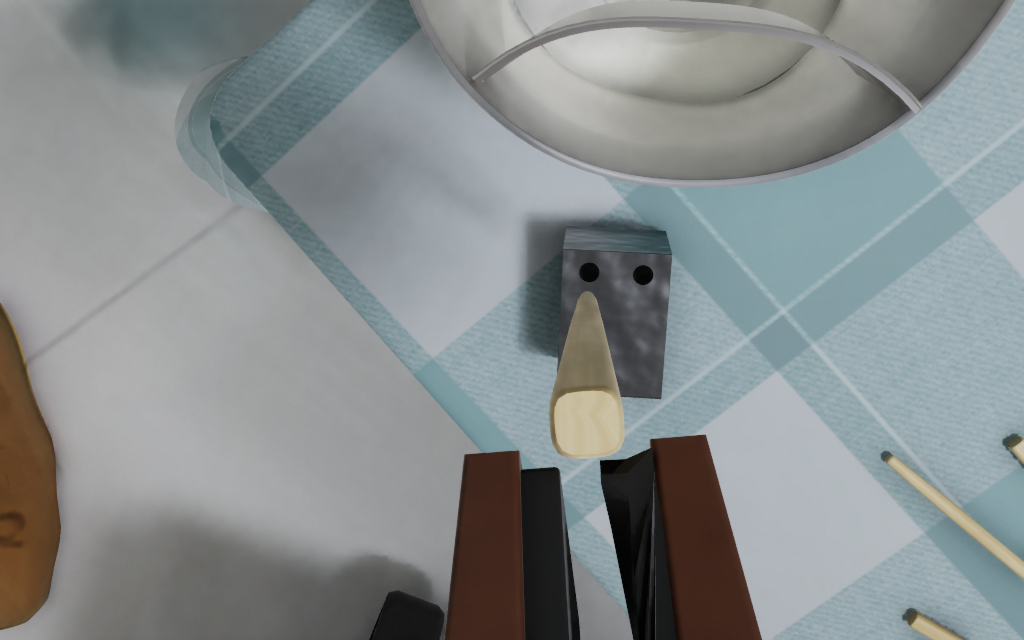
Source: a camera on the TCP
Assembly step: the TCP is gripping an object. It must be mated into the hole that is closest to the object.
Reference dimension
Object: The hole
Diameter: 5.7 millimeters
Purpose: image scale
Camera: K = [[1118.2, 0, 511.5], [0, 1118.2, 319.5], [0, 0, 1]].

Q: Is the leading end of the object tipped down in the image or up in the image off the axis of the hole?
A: Down
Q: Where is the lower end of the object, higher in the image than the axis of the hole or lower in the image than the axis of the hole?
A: Higher
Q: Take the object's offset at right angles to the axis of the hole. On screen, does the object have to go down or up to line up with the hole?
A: Down
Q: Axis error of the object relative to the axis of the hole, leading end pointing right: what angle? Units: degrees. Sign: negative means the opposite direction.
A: 0
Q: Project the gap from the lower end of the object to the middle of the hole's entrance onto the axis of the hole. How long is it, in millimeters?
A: Unclear from nearly end-on: probably 20 to 53 mm. A look from the side would help.
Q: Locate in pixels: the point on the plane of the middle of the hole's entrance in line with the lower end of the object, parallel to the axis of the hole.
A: (588,267)
